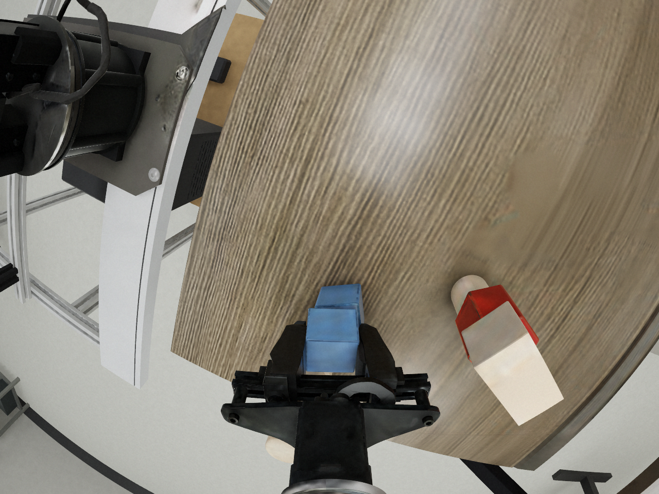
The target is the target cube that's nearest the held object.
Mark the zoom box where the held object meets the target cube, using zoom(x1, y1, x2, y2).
zoom(290, 280, 390, 380)
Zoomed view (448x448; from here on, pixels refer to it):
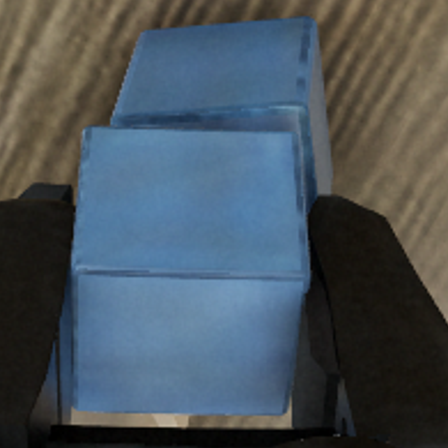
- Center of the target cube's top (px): x=220, y=201
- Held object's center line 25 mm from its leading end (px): x=185, y=339
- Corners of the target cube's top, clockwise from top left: x=105, y=118, x=307, y=104, x=329, y=280, x=140, y=289
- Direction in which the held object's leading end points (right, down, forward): [0.01, -0.53, 0.85]
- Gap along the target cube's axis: 0.0071 m
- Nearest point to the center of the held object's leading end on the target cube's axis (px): x=214, y=229
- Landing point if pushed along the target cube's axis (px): x=192, y=176
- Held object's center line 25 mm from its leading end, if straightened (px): x=162, y=310
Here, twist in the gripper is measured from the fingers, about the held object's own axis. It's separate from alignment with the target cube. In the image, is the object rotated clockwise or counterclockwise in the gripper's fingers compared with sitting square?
clockwise
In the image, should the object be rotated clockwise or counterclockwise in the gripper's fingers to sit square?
counterclockwise
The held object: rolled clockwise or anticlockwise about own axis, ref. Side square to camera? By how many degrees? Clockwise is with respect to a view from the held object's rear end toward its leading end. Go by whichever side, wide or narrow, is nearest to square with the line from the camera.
Clockwise, 3 degrees
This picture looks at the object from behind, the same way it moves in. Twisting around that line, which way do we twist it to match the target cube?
Counterclockwise.
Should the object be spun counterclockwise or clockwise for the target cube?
Counterclockwise
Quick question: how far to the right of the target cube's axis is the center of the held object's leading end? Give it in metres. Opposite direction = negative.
-0.0047
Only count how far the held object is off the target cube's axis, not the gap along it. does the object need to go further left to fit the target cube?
no
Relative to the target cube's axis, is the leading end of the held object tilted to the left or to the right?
Left
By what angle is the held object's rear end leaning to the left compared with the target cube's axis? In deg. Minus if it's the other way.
-9
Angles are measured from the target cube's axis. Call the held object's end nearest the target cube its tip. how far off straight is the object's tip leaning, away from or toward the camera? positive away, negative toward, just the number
-10°
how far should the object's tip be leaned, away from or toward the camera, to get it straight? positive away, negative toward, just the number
+10°
